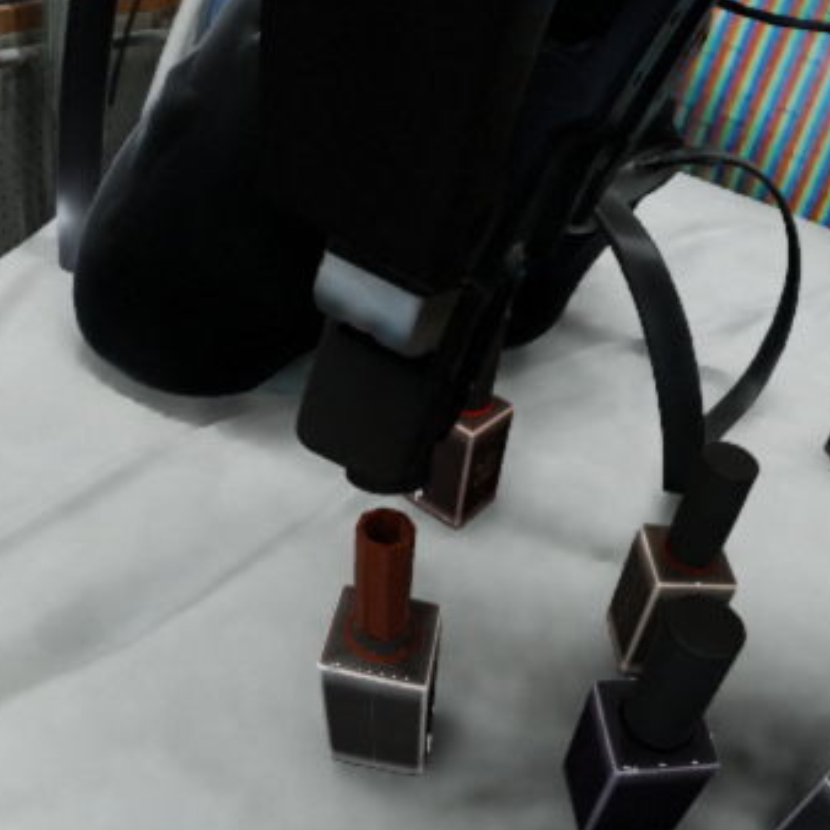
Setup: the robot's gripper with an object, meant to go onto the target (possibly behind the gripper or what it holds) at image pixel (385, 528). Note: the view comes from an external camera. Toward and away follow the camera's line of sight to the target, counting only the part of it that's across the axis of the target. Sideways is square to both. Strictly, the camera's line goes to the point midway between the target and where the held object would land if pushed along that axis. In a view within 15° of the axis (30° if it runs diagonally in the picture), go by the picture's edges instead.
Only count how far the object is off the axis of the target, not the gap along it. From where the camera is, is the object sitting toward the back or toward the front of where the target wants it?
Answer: front

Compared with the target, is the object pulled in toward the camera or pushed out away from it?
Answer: Pulled in

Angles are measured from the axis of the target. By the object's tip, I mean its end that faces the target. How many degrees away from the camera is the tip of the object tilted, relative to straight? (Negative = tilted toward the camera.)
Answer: -12°

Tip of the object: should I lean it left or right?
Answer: Left.

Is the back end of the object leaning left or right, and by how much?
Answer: Left, 4°

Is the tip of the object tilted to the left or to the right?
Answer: The tip is tilted to the right.
